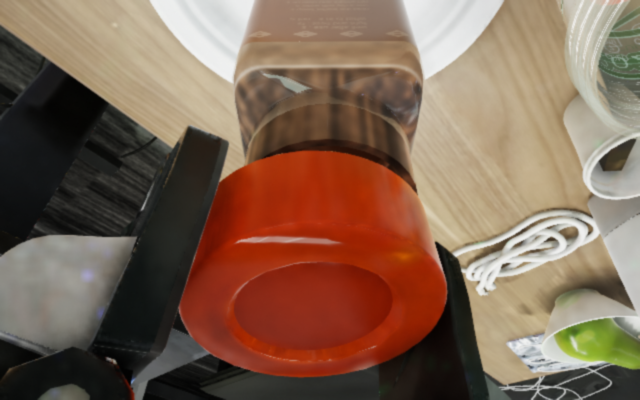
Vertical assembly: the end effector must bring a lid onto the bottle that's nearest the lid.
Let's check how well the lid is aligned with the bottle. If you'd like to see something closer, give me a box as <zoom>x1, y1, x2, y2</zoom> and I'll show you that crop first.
<zoom>150, 0, 510, 360</zoom>
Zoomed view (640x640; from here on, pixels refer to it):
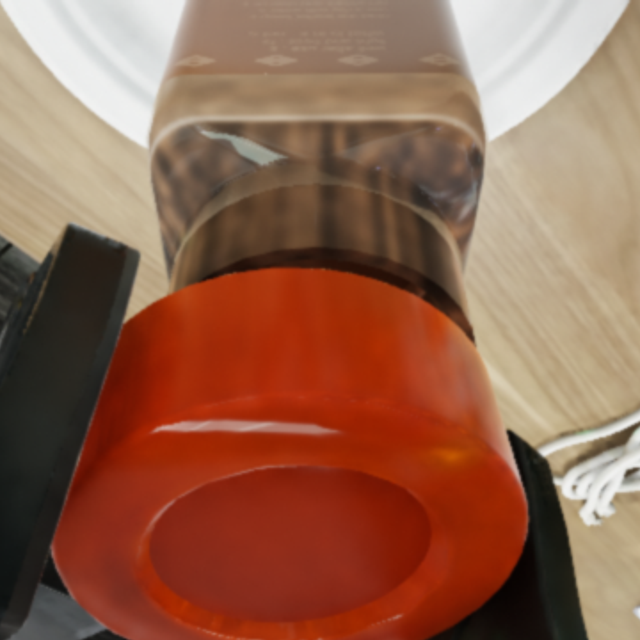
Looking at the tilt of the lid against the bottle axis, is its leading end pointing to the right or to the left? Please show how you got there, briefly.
Leading end at (286, 434)
10 mm back along its center line: (290, 510)
If it were straight, that would be at (282, 515)
The difference has a component of 7.5 px to the right
At about 10.17 px/mm, that's 7.5 / 10.17 = 0.7 mm
Its back end leans asin(0.7 / 10) = 4° that way, so its leading end points to the left
So: Left
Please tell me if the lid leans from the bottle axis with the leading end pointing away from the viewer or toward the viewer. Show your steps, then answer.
If it were straight, the lid would be seen about 53° from end-on
It's seen about 48° from end-on
Its back end leans 53 - 48 = 5° toward the viewer, so its leading end points away from the viewer
So: Away
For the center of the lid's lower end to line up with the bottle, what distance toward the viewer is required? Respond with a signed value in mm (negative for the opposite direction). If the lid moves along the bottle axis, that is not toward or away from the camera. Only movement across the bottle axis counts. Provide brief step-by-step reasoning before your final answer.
Leading end at (286, 434), bottle at (315, 372)
Gap along the axis ≈ 9.5 mm
Pushed straight on, it lands at (289, 369)
Its miss has a component of 2.6 px toward the viewer
Scale that way ≈ 5.74 px/mm
Offset = 2.6 / 5.74 = 0.5 mm
So: -0.5
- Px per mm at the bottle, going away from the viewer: 5.7
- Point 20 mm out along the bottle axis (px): (313, 523)
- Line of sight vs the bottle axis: 48 degrees
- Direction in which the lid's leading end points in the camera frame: [-0.05, -0.67, 0.74]
